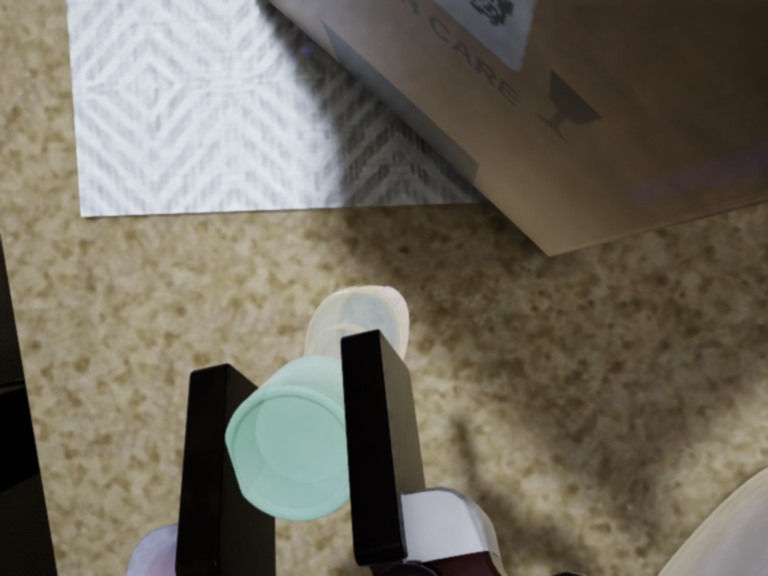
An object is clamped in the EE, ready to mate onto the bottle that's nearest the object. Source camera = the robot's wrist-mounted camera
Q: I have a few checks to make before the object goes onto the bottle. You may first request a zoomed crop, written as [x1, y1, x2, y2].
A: [170, 260, 440, 530]
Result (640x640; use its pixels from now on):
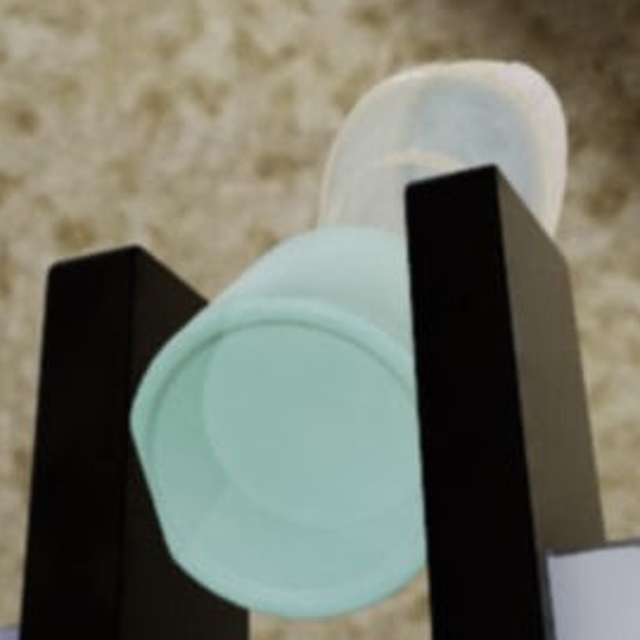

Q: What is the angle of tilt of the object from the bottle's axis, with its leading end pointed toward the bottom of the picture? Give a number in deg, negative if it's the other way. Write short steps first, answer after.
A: Leading end at (356, 360)
20 mm back along its center line: (290, 461)
If it were straight, that would be at (305, 429)
The difference has a component of 33.5 px toward the bottom of the picture
At about 13.7 px/mm, that's 33.5 / 13.7 = 2.4 mm
Its back end leans asin(2.4 / 20) = 7° that way, so its leading end points toward the top of the picture
=> -7

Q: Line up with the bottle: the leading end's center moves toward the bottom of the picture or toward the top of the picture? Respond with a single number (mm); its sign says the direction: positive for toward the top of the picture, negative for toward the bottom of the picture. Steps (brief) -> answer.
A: Leading end at (356, 360), bottle at (402, 254)
Gap along the axis ≈ 22.9 mm
Pushed straight on, it lands at (397, 305)
Its miss has a component of 51.4 px toward the bottom of the picture
Scale that way ≈ 9.61 px/mm
Offset = 51.4 / 9.61 = 5.3 mm
=> +5.3

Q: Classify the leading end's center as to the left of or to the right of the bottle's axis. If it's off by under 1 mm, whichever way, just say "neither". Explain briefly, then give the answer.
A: Leading end at (356, 360), bottle at (402, 254)
Gap along the axis ≈ 22.9 mm
Pushed straight on, it lands at (397, 305)
Its miss has a component of 4.5 px left
Scale that way ≈ 9.59 px/mm
Offset = 4.5 / 9.59 = 0.5 mm
=> neither

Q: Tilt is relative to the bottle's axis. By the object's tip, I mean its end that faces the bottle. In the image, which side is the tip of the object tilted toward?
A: Right

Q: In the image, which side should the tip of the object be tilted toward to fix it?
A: Left
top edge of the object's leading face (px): (352, 223)
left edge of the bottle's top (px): (310, 252)
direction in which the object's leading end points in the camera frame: [0.13, -0.16, 0.98]
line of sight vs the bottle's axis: 13 degrees
